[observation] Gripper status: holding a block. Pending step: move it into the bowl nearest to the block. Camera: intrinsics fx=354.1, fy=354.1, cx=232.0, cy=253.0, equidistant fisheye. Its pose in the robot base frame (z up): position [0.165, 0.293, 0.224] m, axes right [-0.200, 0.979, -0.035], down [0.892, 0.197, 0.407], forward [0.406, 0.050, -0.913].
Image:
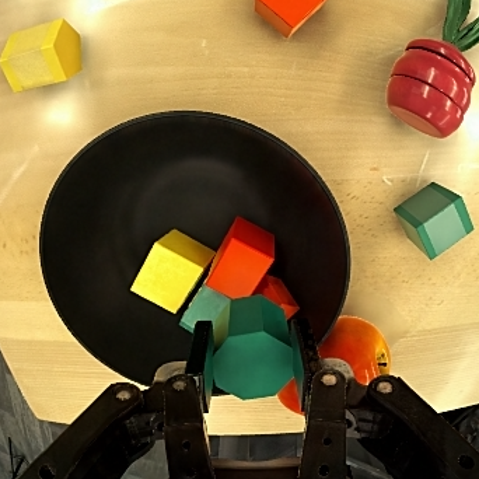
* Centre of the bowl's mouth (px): [185, 282]
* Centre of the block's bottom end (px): [251, 326]
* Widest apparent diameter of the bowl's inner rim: 306 px
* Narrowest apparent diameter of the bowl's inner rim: 273 px
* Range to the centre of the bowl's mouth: 18.3 cm
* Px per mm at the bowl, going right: 1.9
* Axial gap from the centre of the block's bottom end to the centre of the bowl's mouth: 0.0042 m
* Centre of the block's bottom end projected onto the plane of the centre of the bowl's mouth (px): [251, 322]
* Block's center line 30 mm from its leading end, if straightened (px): [252, 364]
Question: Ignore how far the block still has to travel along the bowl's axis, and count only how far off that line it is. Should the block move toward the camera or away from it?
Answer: toward
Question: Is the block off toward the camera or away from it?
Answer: away
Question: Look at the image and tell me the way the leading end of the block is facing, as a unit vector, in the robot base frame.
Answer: [0.09, 0.01, -1.00]
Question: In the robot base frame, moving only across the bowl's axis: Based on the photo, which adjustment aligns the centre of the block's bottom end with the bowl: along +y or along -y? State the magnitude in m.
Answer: -y, 0.0386 m
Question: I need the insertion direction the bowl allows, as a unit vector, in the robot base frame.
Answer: [0.00, 0.00, -1.00]
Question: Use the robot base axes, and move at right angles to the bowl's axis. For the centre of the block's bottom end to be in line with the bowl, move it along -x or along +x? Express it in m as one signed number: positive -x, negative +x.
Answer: 0.0165
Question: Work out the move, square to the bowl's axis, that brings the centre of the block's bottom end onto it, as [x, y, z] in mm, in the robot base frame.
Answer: [-16.5, -38.6, 0.0]
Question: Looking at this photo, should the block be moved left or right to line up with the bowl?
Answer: It should be moved left.
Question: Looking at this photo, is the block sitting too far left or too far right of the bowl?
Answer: It's sitting too far right.
